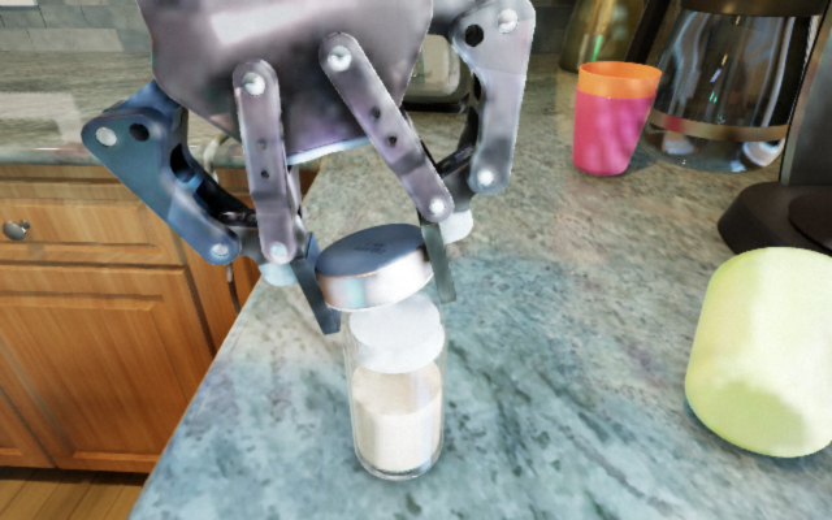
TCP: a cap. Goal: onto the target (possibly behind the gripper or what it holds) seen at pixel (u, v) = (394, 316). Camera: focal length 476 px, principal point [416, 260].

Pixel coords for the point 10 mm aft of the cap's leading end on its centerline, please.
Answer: [372, 257]
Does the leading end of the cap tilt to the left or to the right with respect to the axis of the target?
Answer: right
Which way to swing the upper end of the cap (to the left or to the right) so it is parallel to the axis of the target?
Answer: right
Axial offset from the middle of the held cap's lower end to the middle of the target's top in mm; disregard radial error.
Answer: 14 mm
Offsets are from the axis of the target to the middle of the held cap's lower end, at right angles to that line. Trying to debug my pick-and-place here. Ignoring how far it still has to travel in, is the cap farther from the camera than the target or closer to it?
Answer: Farther
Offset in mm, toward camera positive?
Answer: -6 mm
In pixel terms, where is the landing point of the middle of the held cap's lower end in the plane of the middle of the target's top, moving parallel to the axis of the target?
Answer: [380, 307]
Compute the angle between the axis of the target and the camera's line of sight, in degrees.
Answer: 50
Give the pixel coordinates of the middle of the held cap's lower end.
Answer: [379, 279]
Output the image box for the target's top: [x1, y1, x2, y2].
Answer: [344, 286, 444, 351]
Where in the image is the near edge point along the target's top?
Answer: [397, 351]
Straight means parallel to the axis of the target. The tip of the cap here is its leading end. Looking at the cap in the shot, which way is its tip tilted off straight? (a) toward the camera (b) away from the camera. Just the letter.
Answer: a
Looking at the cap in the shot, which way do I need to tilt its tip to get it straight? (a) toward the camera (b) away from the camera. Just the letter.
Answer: b
